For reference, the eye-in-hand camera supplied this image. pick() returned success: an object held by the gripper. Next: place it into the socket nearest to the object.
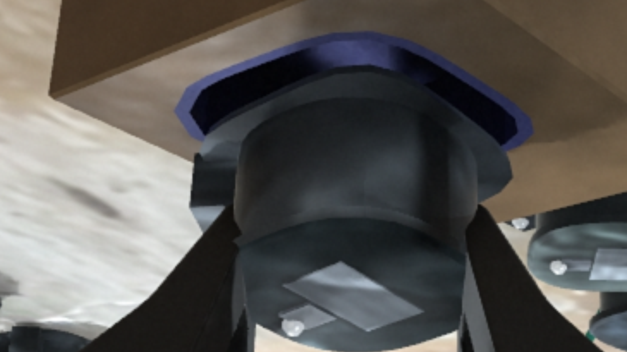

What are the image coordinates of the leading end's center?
(349, 159)
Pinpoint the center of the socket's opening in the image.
(348, 121)
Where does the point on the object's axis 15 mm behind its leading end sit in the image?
(345, 257)
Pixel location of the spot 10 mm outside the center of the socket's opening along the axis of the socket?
(345, 190)
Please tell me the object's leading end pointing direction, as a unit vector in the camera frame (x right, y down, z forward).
[-0.01, -0.86, 0.52]
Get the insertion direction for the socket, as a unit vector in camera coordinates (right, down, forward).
[0.02, -0.92, 0.39]
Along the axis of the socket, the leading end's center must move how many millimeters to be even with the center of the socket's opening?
4 mm
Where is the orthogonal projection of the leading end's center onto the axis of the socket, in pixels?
(347, 147)
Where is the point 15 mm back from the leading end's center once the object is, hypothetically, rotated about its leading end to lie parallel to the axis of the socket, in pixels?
(344, 264)
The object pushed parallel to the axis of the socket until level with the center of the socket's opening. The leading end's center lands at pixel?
(350, 133)
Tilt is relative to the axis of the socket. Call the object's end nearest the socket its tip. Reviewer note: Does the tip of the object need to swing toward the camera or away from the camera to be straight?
The tip needs to swing 8.7° toward the camera.
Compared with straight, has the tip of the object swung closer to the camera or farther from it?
farther
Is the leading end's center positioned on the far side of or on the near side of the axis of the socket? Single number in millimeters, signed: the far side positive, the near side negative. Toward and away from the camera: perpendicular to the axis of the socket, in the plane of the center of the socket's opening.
4
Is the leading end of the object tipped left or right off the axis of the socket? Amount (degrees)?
0.8° left
